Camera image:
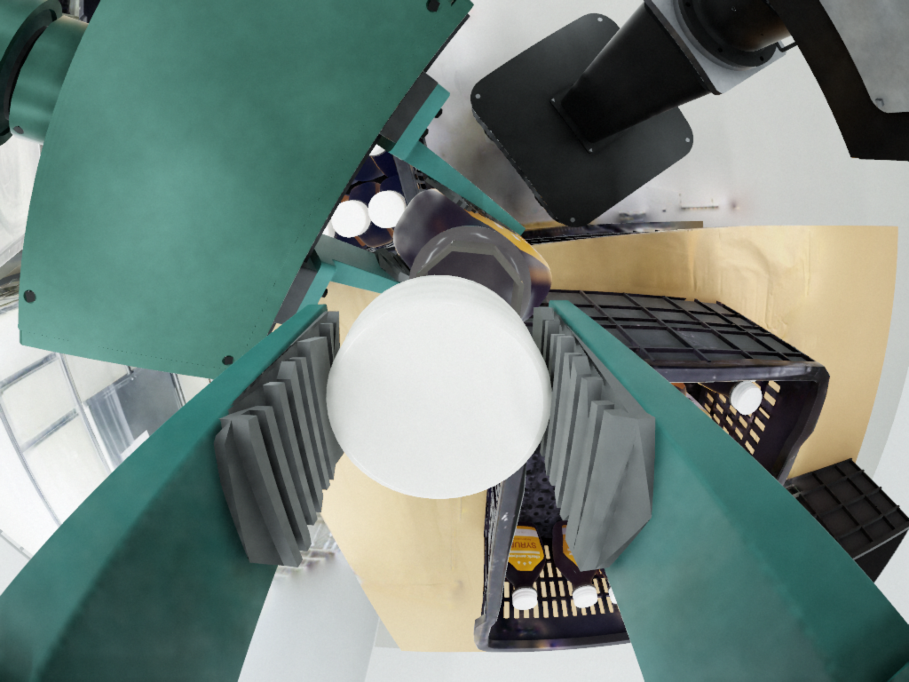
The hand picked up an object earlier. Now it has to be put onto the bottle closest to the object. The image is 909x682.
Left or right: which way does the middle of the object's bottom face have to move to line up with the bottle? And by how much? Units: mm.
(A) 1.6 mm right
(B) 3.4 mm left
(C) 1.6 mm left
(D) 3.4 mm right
D
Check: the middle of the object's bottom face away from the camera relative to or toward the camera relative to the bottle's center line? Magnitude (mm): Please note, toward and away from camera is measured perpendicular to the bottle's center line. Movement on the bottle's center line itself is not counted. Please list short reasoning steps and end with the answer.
Leading end at (438, 367), bottle at (468, 301)
Gap along the axis ≈ 34.8 mm
Pushed straight on, it lands at (452, 317)
Its miss has a component of 19.4 px away from the camera
Scale that way ≈ 3.5 px/mm
Offset = 19.4 / 3.5 = 5.5 mm
So: away, 5.5 mm
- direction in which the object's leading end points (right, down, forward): [-0.04, -0.32, 0.95]
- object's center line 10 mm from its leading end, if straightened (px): (432, 390)
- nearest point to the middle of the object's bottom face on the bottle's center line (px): (461, 345)
